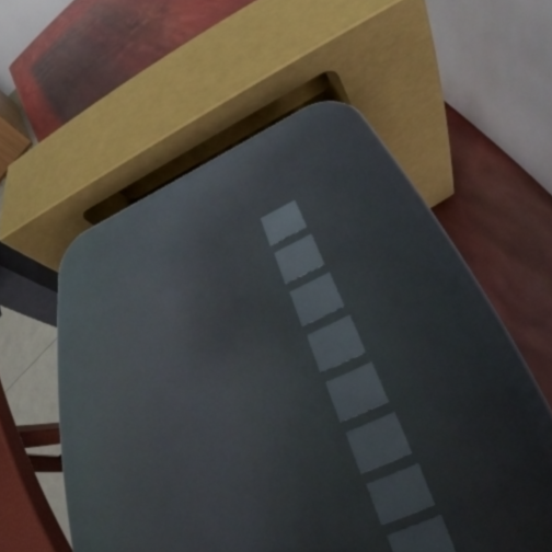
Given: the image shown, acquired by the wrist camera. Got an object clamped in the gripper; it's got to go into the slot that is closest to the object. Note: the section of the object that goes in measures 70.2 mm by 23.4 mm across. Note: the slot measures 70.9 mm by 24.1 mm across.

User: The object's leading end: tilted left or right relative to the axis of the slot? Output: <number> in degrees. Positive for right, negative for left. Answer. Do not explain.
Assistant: 0
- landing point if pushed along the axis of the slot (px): (201, 164)

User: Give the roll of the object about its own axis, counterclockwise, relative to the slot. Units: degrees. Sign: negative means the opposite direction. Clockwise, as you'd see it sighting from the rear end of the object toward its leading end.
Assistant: -1
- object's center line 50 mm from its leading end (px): (275, 434)
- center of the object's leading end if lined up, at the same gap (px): (230, 209)
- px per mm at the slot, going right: 4.1

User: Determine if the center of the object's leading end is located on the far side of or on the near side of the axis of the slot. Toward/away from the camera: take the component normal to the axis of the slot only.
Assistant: near side
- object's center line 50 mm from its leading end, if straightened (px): (278, 436)

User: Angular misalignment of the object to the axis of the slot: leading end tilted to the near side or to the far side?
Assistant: far side
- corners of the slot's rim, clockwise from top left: (77, 215), (334, 65), (362, 130), (136, 251)
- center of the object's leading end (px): (211, 200)
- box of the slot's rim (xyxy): [77, 65, 362, 251]
